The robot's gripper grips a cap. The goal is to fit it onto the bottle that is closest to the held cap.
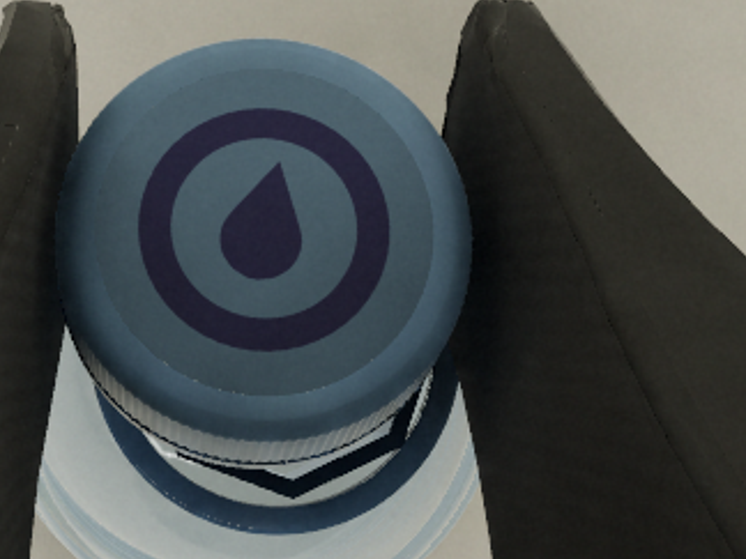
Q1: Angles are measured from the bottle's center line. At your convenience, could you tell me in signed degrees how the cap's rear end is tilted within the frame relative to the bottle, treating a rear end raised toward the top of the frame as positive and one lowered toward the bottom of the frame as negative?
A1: +9°

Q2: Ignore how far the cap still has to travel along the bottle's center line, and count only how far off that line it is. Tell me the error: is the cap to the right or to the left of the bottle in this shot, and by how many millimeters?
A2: To the left, 2 millimeters

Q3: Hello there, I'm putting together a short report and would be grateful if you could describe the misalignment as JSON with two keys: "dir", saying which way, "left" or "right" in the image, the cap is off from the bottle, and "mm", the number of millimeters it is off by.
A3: {"dir": "left", "mm": 2}

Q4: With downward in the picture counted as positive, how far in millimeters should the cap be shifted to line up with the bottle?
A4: +5 mm

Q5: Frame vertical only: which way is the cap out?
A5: Toward the top

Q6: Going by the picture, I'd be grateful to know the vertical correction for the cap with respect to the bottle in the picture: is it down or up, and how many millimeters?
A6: Down, 5 mm
